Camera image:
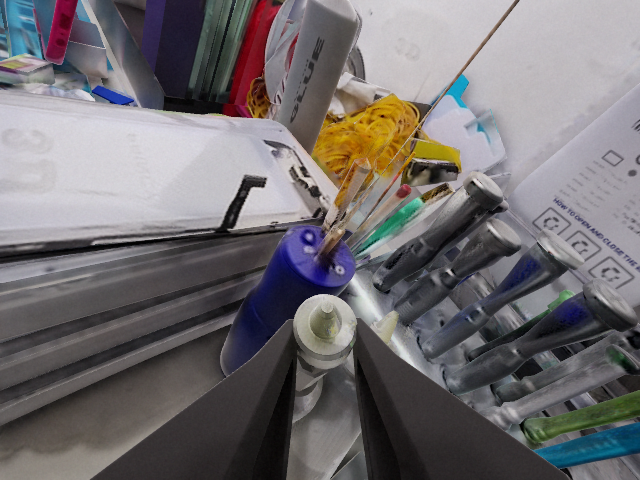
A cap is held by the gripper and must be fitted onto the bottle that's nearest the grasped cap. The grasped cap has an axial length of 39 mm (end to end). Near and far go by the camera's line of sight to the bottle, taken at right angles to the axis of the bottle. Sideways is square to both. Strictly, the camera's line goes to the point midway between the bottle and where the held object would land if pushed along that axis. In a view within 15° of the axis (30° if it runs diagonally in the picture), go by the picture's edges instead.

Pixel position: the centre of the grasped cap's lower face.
(323, 339)

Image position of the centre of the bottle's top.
(312, 356)

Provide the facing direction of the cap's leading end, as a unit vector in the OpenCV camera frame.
[0.00, 0.54, 0.84]

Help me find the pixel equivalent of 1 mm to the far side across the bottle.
2.0

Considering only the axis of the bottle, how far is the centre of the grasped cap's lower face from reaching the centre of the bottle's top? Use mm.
16 mm

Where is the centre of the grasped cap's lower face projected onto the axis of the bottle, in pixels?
(328, 341)

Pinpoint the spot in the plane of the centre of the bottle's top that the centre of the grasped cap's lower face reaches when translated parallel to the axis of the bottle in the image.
(308, 354)

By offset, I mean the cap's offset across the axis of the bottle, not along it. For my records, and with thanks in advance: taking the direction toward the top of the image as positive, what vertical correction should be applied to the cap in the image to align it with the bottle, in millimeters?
-2 mm

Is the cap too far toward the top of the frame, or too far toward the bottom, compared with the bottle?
Too far toward the top

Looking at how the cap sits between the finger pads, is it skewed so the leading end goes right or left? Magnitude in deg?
1° left

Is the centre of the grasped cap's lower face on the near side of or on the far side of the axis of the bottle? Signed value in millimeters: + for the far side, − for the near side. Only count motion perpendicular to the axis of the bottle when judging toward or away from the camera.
-1

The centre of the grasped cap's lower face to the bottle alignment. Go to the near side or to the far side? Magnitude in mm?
1 mm to the far side

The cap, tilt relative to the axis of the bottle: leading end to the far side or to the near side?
far side

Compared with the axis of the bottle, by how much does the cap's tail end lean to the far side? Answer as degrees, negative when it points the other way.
-25
